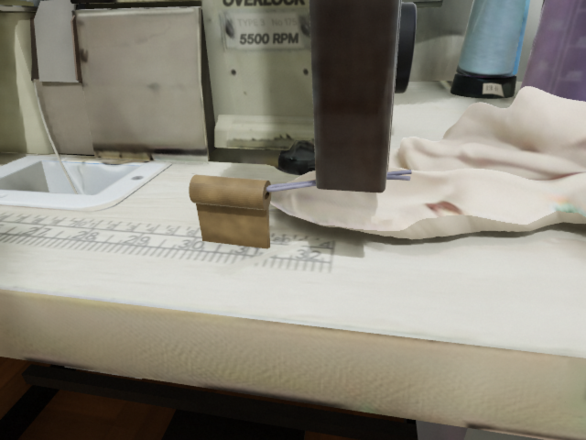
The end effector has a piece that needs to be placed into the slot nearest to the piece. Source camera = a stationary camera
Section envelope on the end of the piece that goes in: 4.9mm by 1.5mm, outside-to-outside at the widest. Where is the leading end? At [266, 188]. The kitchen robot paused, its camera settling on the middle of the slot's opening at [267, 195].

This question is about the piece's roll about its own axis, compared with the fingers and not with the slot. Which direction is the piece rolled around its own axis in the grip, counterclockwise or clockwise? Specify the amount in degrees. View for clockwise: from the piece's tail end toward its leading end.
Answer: Hard to tell from this view: probably between 5° clockwise and 30° counterclockwise. A closer look or another angle would help.
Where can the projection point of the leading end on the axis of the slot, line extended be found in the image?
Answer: [272, 195]
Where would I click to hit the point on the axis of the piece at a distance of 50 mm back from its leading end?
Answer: [409, 173]
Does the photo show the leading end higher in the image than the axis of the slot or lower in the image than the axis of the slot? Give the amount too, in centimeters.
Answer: Higher, 0.24 cm
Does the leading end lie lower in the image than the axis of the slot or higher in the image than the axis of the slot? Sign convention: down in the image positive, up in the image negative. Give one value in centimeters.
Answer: -0.24
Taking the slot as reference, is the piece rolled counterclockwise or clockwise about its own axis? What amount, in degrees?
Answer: Hard to tell from this view: probably between 18° clockwise and 17° counterclockwise. I'd look again from closer, or from another side.
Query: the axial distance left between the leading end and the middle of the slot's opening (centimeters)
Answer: 0.21 cm
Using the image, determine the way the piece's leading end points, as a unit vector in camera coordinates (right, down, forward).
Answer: [-0.95, 0.08, 0.30]
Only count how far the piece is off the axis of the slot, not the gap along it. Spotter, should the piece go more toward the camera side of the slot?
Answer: No
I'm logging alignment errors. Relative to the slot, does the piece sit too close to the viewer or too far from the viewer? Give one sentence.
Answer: It sits too close to the viewer.
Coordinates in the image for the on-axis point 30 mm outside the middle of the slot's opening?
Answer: [344, 202]
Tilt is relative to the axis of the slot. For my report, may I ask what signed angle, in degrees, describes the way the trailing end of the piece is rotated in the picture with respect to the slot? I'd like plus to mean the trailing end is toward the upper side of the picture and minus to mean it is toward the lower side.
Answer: +10°
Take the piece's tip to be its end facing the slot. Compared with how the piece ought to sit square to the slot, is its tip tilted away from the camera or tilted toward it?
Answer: Away from the camera
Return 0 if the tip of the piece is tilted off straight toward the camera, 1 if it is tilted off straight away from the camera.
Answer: 1
